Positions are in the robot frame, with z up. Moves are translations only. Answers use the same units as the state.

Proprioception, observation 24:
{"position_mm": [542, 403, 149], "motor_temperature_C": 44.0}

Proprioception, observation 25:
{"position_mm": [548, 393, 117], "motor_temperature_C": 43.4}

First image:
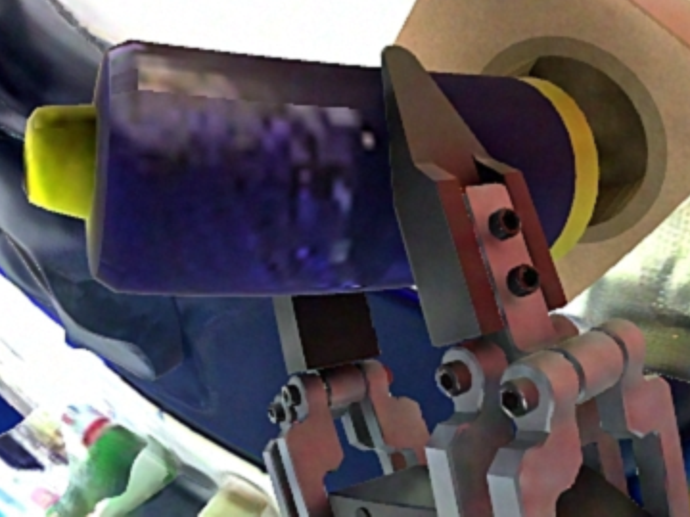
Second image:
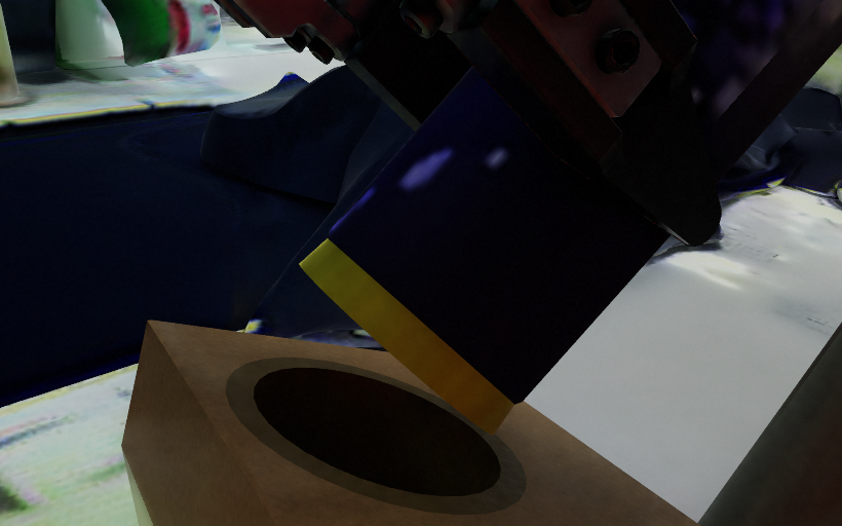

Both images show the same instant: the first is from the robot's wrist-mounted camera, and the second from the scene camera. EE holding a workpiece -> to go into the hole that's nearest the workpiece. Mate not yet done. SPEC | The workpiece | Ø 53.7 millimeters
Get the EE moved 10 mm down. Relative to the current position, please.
[0, 0, -10]
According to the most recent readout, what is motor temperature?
43.4 C
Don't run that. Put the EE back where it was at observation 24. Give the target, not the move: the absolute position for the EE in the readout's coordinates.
[542, 403, 149]
